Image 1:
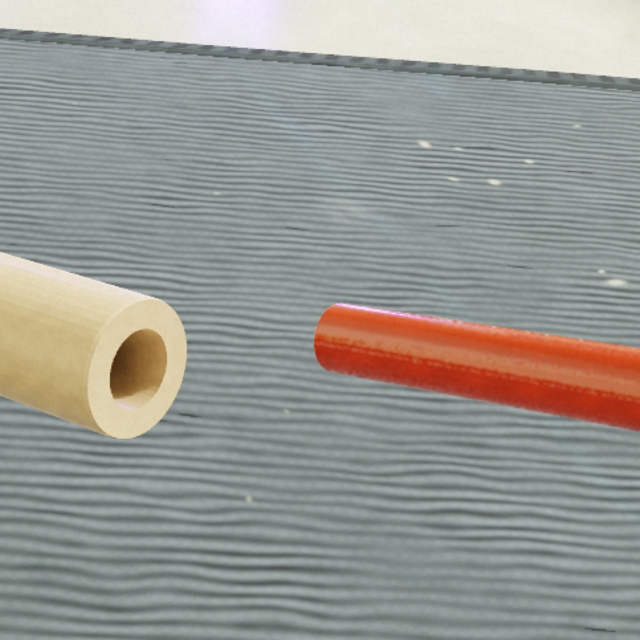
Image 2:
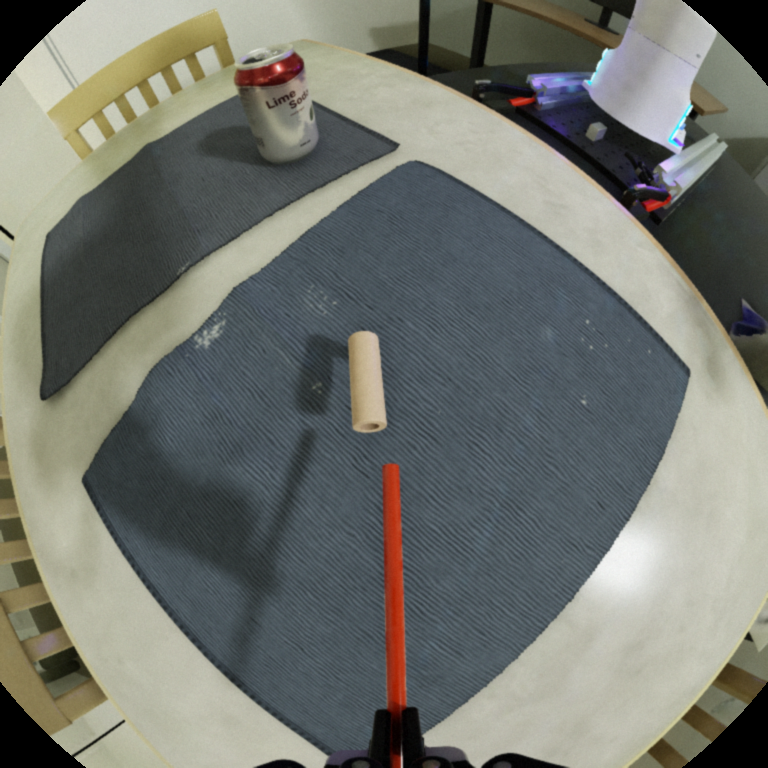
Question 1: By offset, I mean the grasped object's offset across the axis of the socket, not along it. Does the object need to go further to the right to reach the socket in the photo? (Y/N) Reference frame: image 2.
N
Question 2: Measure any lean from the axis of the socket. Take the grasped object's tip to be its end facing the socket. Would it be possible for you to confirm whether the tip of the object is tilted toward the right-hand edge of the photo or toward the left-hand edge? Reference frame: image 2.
It is tilted toward the right-hand edge.
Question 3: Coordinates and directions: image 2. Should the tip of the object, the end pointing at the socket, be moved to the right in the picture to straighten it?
No
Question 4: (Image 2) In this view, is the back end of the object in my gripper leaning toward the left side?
Yes
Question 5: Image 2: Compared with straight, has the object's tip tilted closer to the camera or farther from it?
Farther from the camera.
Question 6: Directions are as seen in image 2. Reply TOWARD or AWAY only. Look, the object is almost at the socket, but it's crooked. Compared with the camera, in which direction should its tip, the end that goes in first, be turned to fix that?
TOWARD
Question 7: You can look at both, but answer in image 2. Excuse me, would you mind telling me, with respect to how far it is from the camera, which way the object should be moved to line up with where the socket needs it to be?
Farther from the camera
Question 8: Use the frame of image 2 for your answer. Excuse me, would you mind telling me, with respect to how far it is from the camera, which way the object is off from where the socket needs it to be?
Too near the camera
